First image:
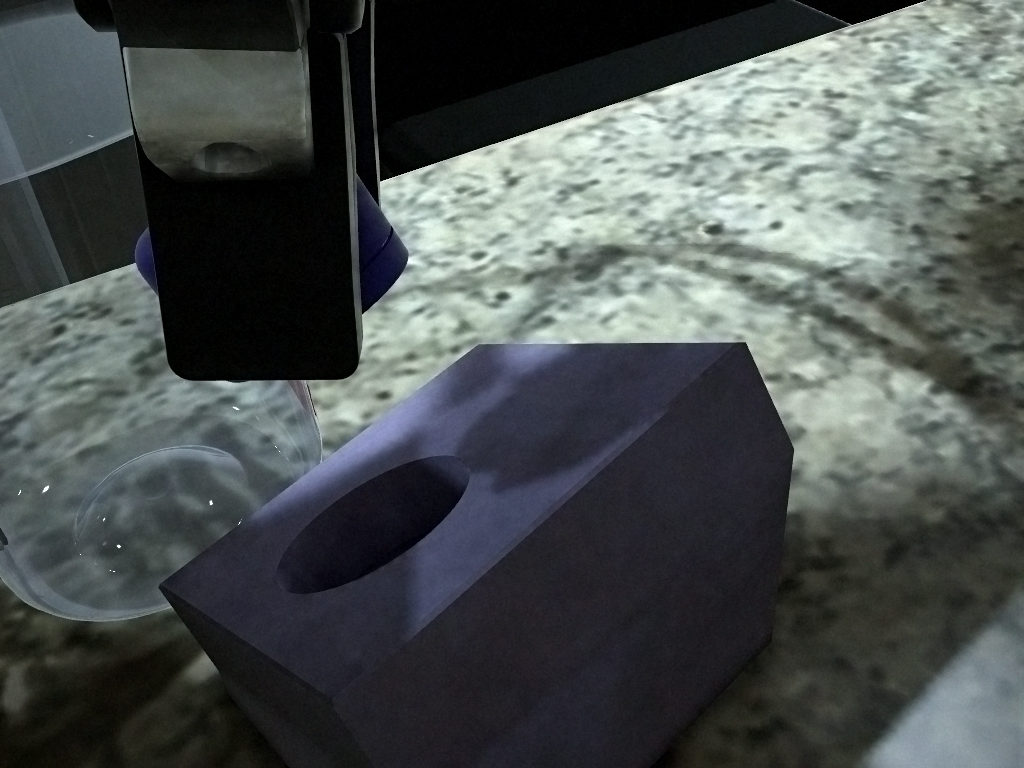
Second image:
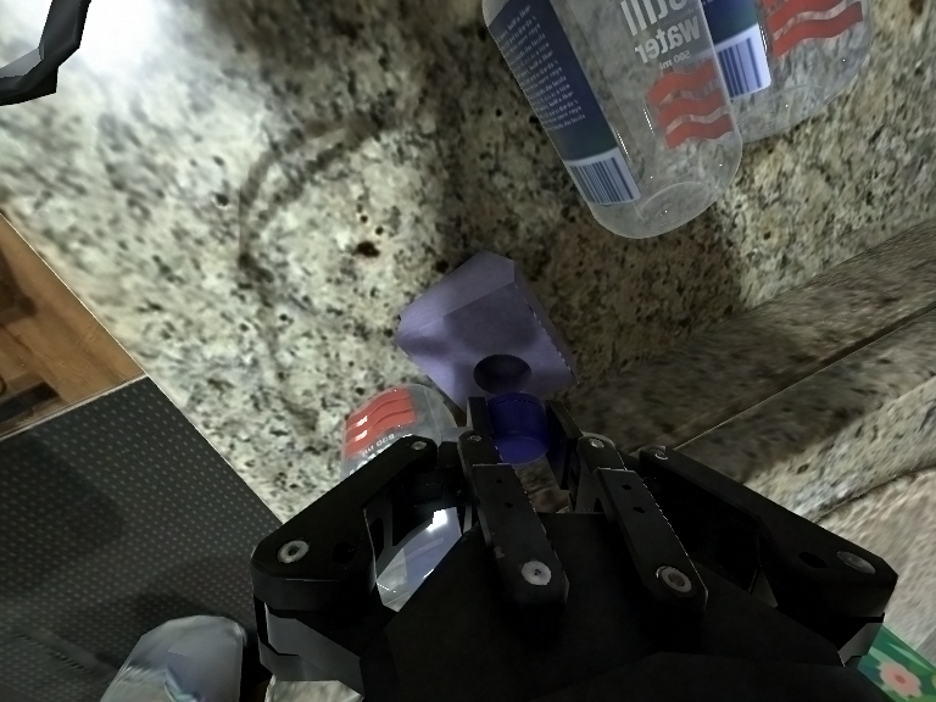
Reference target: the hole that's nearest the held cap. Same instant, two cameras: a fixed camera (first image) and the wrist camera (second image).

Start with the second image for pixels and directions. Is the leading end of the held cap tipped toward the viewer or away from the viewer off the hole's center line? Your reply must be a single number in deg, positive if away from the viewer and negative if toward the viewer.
-4
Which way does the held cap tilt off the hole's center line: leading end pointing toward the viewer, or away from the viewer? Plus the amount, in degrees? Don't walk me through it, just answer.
toward, 4 degrees
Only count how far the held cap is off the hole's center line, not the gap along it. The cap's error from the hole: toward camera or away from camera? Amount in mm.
Toward camera, 9 mm.
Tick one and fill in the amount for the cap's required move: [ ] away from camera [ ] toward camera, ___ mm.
Away from camera, 9 mm
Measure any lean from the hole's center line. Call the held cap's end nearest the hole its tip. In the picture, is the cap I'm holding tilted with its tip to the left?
Yes
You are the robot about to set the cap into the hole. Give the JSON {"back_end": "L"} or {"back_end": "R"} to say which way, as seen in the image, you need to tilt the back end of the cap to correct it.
{"back_end": "L"}
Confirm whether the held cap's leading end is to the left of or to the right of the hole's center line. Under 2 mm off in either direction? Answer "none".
right
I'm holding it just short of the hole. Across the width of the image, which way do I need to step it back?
To the left.
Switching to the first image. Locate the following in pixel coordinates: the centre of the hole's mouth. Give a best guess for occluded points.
(372, 520)
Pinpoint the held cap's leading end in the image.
(316, 313)
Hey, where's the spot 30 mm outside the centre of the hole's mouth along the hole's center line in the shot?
(264, 347)
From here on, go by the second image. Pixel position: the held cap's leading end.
(512, 411)
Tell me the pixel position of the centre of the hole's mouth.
(502, 375)
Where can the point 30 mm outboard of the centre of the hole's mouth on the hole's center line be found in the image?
(501, 420)
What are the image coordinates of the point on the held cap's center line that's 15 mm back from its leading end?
(515, 440)
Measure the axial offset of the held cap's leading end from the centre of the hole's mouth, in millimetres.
32 mm
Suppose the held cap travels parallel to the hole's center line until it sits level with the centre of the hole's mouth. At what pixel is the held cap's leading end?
(512, 363)
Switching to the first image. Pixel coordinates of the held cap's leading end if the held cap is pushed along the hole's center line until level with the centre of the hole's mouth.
(431, 504)
